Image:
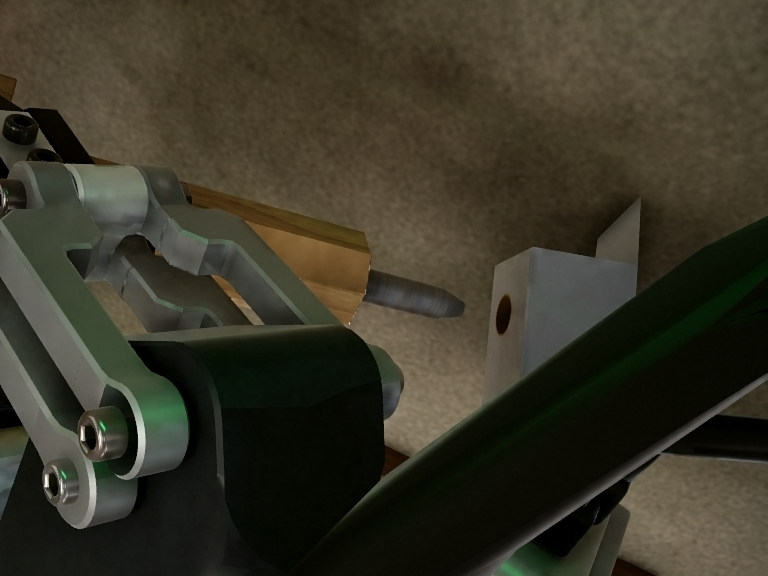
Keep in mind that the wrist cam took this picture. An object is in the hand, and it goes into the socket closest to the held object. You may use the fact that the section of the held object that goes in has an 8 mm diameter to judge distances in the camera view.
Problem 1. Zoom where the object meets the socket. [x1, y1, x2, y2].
[340, 200, 570, 430]
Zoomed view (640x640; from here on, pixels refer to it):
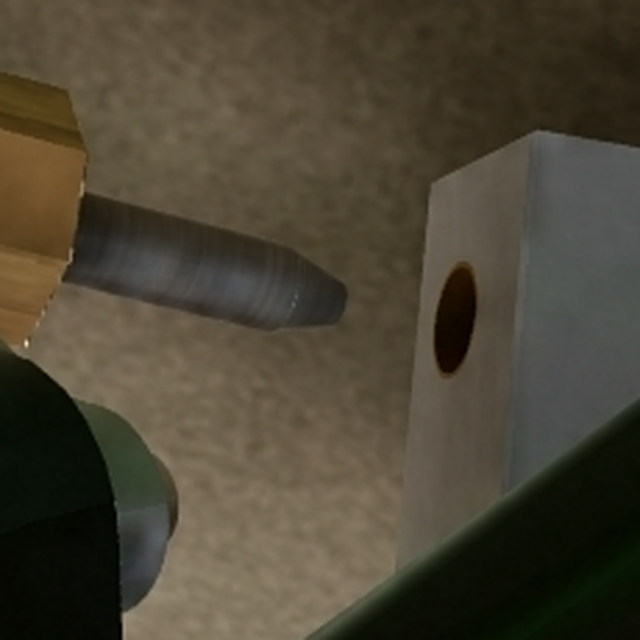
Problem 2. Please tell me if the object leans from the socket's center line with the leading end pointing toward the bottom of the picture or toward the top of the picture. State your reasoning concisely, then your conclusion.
Leading end at x=337, y=303
20 mm back along its center line: x=137, y=252
If it were straight, that would be at x=120, y=269
The difference has a component of 18.8 px toward the top of the picture
At about 11.57 px/mm, that's 18.8 / 11.57 = 1.6 mm
Its rear end leans asin(1.6 / 20) = 5° that way, so its leading end points toward the bottom of the picture
Final answer: Down
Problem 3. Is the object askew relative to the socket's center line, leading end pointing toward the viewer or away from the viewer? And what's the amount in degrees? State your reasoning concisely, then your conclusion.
If it were straight, the object would be seen about 72° from end-on
It's seen about 62° from end-on
Its rear end leans 72 - 62 = 10° toward the viewer, so its leading end points away from the viewer
Final answer: 10 degrees away
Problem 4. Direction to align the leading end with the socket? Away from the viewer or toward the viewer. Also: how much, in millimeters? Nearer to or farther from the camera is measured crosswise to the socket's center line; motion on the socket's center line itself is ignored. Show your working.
Leading end at x=337, y=303, socket at x=454, y=320
Gap along the axis ≈ 13.2 mm
Pushed straight in, it lands at x=476, y=325
Its miss has a component of 22.1 px toward the viewer
Scale that way ≈ 3.87 px/mm
Offset = 22.1 / 3.87 = 5.7 mm
Final answer: 5.7 mm away
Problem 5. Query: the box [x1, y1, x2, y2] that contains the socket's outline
[434, 266, 475, 374]
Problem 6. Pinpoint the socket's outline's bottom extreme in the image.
x=446, y=373
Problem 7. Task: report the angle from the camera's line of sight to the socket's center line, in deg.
70
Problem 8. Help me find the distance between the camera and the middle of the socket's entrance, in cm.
23.6 cm
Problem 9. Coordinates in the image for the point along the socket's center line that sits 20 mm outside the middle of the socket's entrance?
x=247, y=287
